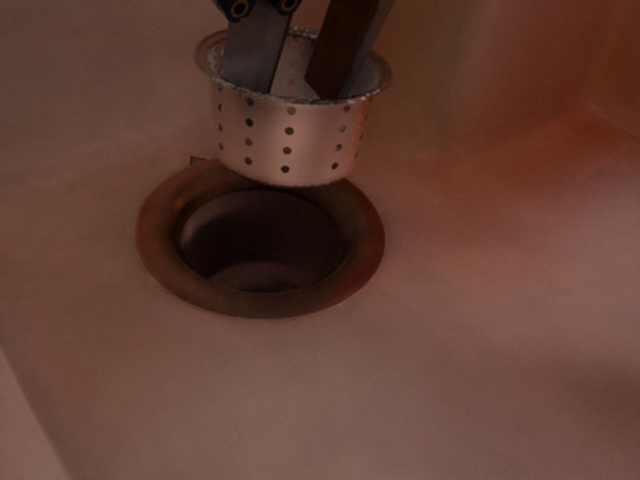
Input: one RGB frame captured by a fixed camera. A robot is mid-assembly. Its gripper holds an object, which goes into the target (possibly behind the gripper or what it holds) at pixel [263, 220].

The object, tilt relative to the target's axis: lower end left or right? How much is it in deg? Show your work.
Lower end at (285, 152)
30 mm back along its center line: (291, 87)
If it were straight, that would be at (290, 90)
The difference has a component of 1.6 px right
At about 2.46 px/mm, that's 1.6 / 2.46 = 0.7 mm
Its tail end leans asin(0.7 / 30) = 1° that way, so its lower end points left
=> left, 1°

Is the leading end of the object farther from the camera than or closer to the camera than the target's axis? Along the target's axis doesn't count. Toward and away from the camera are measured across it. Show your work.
Lower end at (285, 152), target at (263, 220)
Gap along the axis ≈ 31.1 mm
Pushed straight in, it lands at (280, 207)
Its miss has a component of 14.4 px farther from the camera
Scale that way ≈ 1.37 px/mm
Offset = 14.4 / 1.37 = 10.5 mm
=> farther

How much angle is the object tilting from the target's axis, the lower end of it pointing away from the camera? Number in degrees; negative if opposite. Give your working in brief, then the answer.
If it were straight, the object would be seen about 56° from end-on
It's seen about 61° from end-on
Its tail end leans 61 - 56 = 5° farther from the camera, so its lower end points closer to the camera
=> -5

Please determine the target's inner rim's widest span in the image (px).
199 px

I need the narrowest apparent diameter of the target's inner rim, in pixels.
128 px

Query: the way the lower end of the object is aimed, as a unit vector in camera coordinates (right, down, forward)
[-0.12, 0.79, 0.60]

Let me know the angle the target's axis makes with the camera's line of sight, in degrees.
50°
